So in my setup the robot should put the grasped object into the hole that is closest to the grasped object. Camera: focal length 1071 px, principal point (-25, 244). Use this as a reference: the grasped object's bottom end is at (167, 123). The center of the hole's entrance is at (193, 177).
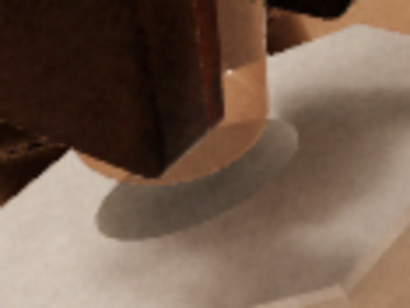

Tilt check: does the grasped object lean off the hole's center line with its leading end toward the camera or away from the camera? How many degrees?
away, 18.4°
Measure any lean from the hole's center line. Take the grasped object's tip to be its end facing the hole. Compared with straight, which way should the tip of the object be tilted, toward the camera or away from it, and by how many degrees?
Toward the camera, 18.4°
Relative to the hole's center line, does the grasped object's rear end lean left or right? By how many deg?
right, 13.0°
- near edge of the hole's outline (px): (213, 218)
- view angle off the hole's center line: 68.1°
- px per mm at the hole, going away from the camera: 4.1
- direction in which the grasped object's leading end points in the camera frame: [0.25, 0.73, 0.64]
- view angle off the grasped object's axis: 53.9°
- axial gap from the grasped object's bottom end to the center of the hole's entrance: 0.58 cm
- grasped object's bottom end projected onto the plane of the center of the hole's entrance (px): (193, 177)
